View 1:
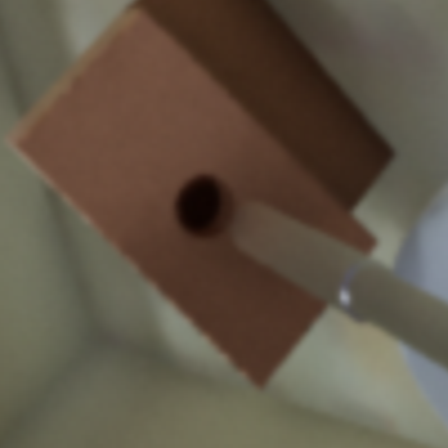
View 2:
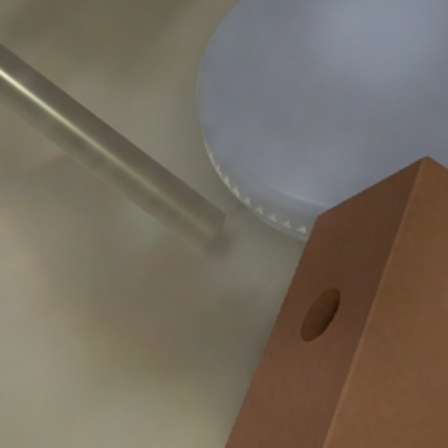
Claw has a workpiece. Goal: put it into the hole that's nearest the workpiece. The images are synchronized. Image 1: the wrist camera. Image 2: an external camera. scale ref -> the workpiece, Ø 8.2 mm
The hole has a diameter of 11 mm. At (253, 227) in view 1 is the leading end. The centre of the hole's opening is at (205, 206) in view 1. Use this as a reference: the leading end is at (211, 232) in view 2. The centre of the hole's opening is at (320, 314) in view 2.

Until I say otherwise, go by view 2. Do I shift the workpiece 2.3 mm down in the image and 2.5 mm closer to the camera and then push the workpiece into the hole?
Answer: No. Swing the workpiece's rear end 5° down in the image and 3° closer to the camera, pivoting on its leading end. Then make that move, and push it straight in.
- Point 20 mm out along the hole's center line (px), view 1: (230, 217)
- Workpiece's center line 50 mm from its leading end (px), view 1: (370, 292)
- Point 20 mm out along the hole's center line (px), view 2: (228, 257)
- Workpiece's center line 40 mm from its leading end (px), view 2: (28, 95)
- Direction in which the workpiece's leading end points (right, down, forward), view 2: [0.80, 0.59, 0.10]
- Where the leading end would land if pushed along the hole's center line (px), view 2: (322, 301)
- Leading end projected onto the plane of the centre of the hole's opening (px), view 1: (221, 213)
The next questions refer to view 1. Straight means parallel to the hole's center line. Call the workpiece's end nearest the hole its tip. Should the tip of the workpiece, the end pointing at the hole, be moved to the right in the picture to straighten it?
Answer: Yes
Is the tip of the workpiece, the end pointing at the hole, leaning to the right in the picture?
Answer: No
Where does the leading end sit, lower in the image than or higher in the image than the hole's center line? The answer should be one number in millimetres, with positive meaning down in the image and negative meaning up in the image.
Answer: 1.3
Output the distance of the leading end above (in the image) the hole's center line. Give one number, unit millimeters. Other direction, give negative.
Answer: -1.3
